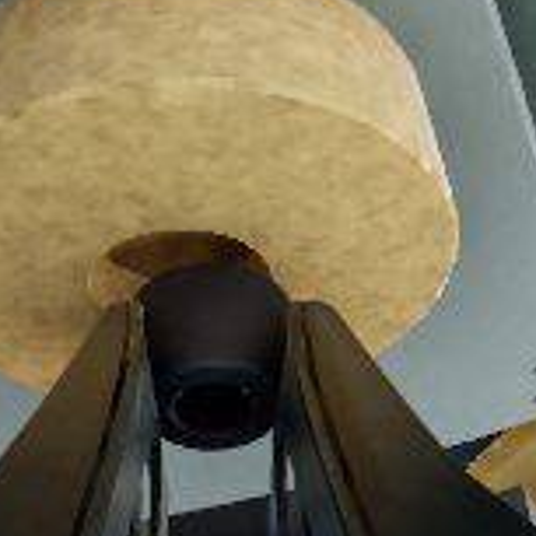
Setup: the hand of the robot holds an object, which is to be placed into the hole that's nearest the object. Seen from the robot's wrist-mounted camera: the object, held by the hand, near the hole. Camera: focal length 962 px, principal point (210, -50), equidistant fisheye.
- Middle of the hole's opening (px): (180, 285)
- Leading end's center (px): (209, 322)
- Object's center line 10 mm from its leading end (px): (212, 391)
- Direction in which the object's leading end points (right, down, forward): [-0.03, -0.38, 0.92]
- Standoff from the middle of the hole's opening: 0.003 m
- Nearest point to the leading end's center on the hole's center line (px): (180, 308)
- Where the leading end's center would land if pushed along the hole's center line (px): (208, 299)
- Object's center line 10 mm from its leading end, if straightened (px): (214, 403)
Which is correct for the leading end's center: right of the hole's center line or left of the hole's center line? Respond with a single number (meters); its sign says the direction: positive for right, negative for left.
+0.003
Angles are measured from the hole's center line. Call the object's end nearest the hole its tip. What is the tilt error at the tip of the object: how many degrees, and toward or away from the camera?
12.8° away from the camera
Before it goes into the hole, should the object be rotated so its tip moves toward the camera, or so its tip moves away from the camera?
It should be rotated so its tip moves toward the camera.
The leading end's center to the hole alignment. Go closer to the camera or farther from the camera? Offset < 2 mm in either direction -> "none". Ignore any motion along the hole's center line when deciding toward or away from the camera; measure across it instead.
Closer
